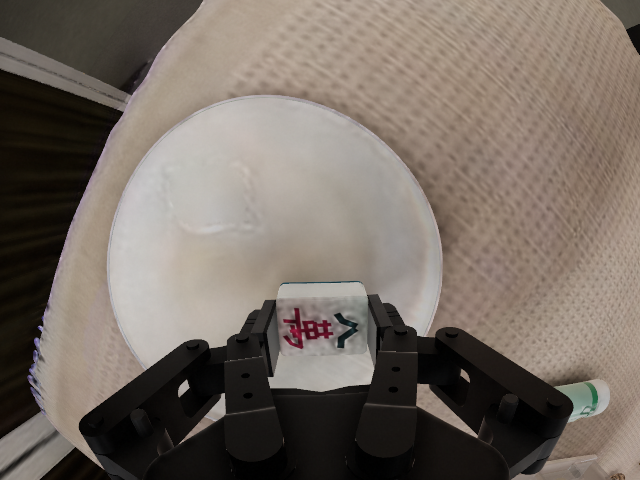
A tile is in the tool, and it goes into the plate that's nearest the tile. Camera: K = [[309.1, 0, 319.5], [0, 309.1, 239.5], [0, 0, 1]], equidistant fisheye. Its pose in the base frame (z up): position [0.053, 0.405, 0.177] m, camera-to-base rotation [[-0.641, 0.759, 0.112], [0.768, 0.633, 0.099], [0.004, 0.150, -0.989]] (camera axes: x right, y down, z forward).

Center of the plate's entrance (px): (258, 270)
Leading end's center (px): (322, 310)
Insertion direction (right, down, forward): [0.00, -0.15, 0.99]
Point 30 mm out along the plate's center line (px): (247, 286)
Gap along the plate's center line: 16.5 mm
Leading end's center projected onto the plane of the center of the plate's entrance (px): (322, 299)

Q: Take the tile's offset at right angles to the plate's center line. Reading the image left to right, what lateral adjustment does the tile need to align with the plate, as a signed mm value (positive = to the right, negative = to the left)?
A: -38.9 mm

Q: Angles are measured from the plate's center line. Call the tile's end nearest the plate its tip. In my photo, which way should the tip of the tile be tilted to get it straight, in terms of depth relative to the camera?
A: Away from the camera

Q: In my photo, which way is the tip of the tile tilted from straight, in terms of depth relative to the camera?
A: Toward the camera

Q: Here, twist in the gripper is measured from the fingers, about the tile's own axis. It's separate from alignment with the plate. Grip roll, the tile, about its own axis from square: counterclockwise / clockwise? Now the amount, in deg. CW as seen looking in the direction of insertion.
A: 2 degrees clockwise

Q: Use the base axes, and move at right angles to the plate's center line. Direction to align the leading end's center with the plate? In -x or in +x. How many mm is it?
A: 10.0 mm +x

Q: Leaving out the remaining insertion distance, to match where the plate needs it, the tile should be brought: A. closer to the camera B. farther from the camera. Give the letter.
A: A

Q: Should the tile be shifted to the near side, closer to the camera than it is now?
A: Yes

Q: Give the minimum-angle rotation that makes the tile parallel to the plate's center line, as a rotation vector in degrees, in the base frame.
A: [5, -5, 0]

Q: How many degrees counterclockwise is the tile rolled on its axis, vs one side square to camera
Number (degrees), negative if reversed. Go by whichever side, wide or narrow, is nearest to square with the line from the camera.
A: -1

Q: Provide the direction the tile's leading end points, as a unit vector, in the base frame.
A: [-0.08, -0.08, -0.99]

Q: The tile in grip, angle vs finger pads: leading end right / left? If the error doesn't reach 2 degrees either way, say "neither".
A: neither
